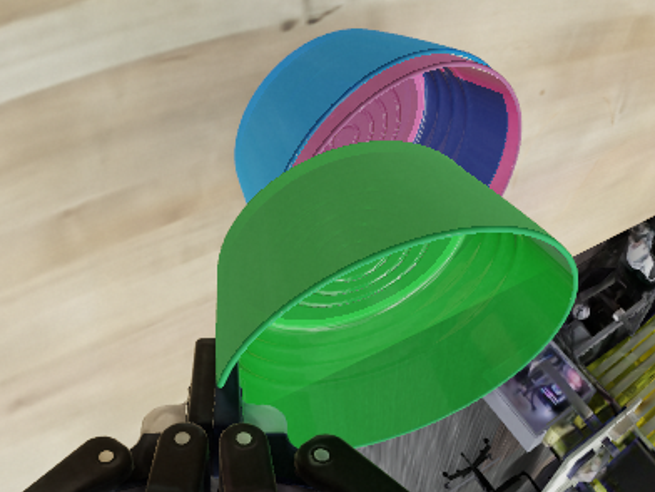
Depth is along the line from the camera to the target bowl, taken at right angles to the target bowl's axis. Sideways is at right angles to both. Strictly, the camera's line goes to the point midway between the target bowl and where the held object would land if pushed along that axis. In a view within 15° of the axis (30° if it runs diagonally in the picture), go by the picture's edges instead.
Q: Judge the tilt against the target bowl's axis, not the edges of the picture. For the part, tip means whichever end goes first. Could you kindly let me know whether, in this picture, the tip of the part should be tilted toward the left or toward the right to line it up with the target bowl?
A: The tip should be tilted toward the left.
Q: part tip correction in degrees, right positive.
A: -14
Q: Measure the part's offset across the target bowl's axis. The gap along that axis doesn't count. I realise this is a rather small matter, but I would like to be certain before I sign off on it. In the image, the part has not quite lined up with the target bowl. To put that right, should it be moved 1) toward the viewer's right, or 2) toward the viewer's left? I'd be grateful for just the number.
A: 1
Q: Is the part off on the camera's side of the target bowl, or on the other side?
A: the camera's side
